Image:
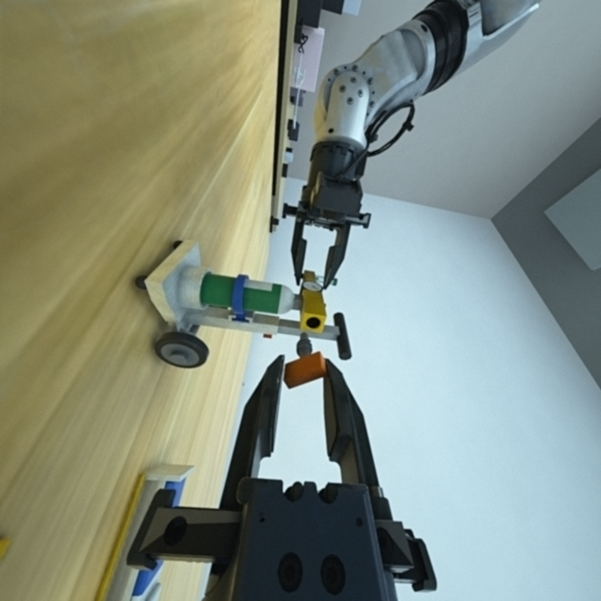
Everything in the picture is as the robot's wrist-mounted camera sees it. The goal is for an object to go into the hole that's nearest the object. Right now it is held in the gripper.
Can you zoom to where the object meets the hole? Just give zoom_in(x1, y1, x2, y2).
zoom_in(240, 290, 340, 390)
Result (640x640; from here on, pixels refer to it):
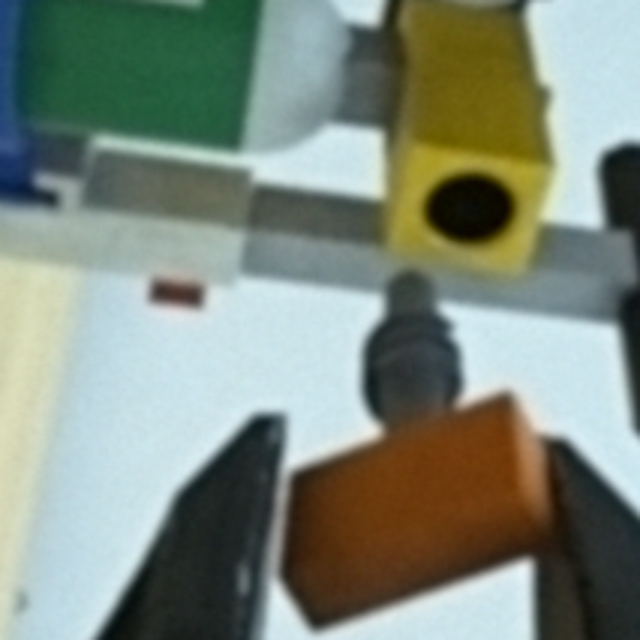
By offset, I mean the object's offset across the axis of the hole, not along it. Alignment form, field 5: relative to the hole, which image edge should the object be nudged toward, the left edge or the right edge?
Right edge
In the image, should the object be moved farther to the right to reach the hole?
Yes
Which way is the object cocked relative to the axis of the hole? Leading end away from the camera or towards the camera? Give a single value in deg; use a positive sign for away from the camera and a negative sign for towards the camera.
9
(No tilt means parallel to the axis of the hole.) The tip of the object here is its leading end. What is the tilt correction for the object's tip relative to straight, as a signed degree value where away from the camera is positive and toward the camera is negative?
-9°
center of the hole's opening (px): (470, 211)
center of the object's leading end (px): (410, 276)
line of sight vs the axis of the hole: 37°
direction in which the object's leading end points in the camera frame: [0.01, -0.38, 0.93]
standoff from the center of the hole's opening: 14 mm
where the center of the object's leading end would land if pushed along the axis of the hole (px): (409, 212)
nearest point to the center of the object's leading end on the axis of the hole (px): (475, 275)
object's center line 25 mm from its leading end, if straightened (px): (413, 419)
